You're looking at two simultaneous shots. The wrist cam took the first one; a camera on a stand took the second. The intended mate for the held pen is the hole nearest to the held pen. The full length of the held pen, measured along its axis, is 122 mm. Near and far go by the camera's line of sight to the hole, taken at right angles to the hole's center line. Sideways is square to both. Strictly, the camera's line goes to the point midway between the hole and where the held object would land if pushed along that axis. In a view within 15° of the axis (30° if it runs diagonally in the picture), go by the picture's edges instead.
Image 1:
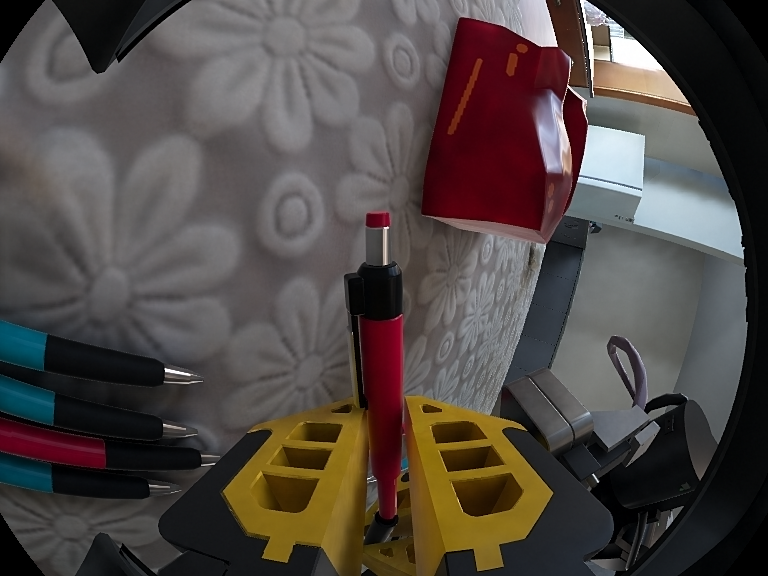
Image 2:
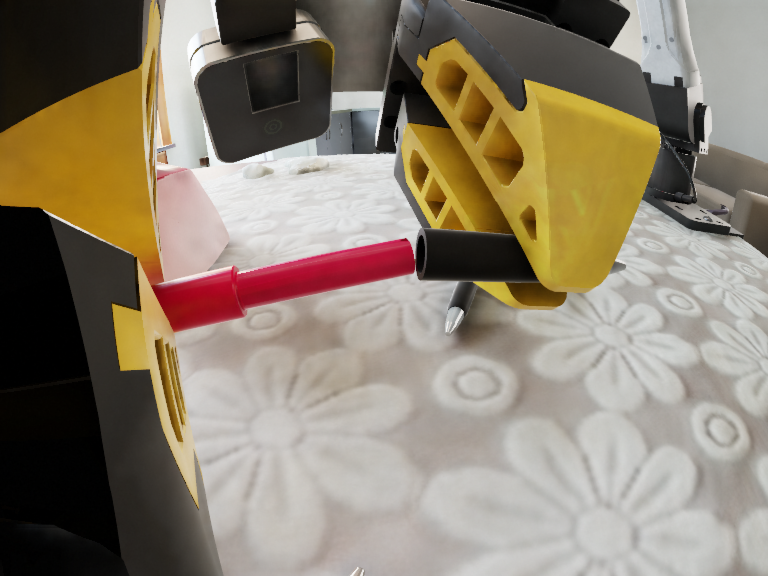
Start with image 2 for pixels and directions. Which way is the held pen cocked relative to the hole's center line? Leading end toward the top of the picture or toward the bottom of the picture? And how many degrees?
Up, 13°
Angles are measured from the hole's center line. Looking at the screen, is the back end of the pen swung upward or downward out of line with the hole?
downward
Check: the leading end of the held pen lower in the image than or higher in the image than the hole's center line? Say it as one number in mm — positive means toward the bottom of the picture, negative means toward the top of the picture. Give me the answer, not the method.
+0.5
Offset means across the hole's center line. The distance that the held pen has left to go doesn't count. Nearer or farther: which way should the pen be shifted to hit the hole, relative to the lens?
Nearer
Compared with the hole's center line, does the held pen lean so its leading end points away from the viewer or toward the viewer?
Away
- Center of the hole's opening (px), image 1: (386, 517)
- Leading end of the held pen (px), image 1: (387, 512)
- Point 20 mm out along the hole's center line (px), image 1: (397, 497)
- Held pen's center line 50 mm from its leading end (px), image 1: (385, 444)
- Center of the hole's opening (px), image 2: (420, 254)
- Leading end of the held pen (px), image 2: (409, 256)
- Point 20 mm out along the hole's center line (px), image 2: (319, 251)
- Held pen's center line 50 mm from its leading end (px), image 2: (174, 306)
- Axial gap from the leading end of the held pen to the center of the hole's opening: 1.9 mm
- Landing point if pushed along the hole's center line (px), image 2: (418, 256)
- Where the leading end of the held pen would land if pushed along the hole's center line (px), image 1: (386, 514)
